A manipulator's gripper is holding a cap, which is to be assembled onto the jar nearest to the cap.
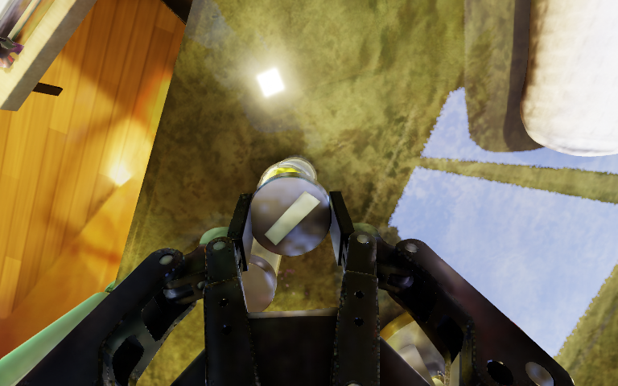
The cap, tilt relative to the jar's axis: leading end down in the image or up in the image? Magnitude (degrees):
1 deg up
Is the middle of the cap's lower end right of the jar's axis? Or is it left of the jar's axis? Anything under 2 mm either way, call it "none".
Right
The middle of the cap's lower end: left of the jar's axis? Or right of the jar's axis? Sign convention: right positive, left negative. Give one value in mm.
6.8
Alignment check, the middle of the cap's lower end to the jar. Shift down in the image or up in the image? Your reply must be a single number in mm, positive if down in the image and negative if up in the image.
-4.3
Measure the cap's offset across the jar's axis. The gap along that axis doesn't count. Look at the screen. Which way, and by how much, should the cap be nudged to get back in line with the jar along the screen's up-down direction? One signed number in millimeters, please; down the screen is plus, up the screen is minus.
-4.3 mm
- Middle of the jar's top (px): (284, 193)
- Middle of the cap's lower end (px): (291, 210)
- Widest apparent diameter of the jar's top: 57 px
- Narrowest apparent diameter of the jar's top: 54 px
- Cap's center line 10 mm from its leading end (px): (290, 215)
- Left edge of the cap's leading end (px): (251, 211)
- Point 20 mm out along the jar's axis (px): (281, 199)
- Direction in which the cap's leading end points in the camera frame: [-0.03, -0.20, 0.98]
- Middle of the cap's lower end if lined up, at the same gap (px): (279, 203)
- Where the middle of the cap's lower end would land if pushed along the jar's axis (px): (294, 199)
